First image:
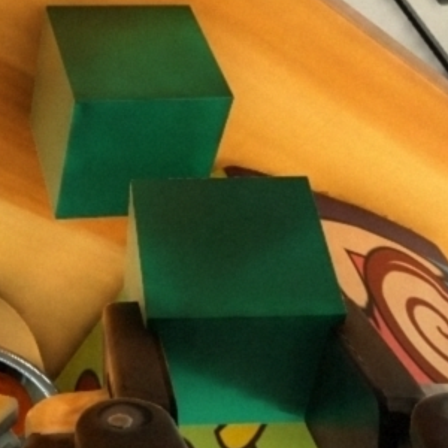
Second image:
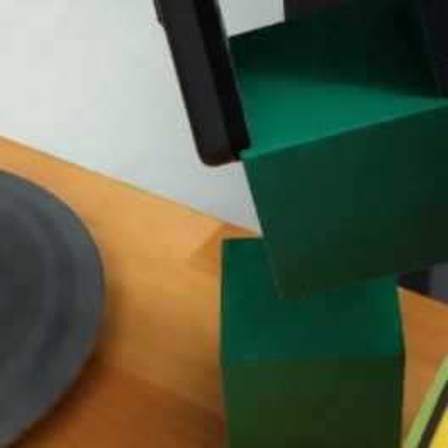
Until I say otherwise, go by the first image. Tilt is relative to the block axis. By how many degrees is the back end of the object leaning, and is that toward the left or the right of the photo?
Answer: 9°, toward the left.

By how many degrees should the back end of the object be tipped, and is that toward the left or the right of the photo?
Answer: 9°, toward the right.

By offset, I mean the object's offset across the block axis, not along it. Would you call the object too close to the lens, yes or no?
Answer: No

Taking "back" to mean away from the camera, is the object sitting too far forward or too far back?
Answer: too far back

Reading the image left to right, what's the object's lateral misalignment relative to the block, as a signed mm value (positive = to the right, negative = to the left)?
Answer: +6.7 mm

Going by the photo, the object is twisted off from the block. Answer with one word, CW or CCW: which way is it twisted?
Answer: CCW
